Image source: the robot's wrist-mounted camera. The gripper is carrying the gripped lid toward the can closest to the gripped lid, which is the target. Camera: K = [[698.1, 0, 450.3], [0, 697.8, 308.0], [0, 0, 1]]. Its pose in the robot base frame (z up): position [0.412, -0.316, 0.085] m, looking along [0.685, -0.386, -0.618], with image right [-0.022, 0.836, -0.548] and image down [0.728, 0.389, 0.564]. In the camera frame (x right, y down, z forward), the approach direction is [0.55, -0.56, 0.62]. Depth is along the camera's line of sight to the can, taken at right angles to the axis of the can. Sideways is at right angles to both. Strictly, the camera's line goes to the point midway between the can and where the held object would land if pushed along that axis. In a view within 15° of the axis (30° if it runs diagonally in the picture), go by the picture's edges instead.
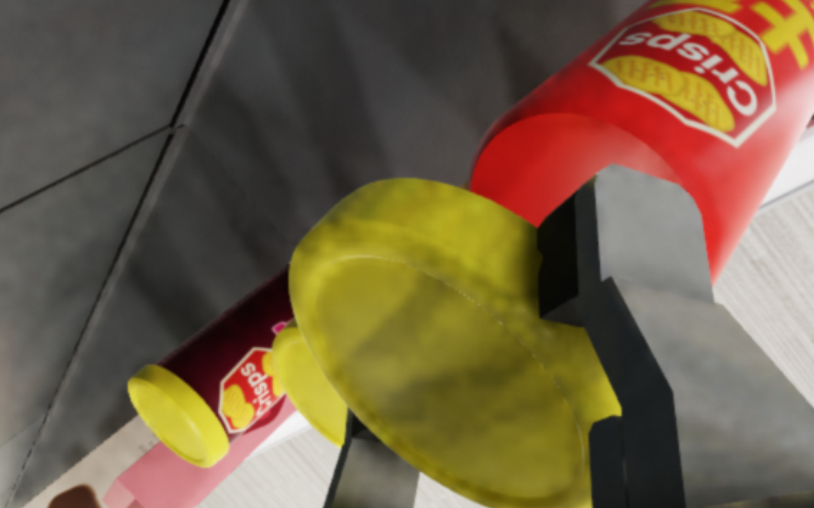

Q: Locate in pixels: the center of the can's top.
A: [576, 234]
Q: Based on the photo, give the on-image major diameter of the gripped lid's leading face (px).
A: 391 px
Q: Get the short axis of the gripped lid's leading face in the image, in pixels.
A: 216 px
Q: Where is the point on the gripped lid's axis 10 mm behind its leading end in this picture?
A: [443, 379]
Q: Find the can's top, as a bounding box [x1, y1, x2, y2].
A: [469, 109, 708, 338]
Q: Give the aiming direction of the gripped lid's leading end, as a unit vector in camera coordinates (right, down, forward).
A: [0.56, -0.61, 0.55]
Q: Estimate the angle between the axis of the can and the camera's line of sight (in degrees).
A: 41°
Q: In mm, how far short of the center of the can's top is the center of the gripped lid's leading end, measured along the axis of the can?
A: 51.6 mm
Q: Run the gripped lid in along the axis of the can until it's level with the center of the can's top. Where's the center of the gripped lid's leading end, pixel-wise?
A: [589, 213]
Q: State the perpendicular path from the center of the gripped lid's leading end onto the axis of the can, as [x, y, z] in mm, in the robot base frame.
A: [7.0, -2.2, 0.0]
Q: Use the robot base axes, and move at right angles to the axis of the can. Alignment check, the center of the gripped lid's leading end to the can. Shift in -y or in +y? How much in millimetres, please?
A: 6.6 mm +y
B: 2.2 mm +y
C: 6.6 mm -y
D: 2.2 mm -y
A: D
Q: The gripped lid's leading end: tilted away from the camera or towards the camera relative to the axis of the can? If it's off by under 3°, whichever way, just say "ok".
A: towards
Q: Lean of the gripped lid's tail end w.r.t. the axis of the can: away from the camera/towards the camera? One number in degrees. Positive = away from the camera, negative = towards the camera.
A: 5
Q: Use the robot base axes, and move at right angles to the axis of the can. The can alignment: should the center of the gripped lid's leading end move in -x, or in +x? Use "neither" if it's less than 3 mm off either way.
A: +x
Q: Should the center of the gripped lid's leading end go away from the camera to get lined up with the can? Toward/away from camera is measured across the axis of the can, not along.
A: yes
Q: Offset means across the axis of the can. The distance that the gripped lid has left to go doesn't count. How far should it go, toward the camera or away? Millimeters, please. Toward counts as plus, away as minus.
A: -7.3 mm
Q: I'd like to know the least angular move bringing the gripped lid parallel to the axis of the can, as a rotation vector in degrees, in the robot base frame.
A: [-1, -5, 0]
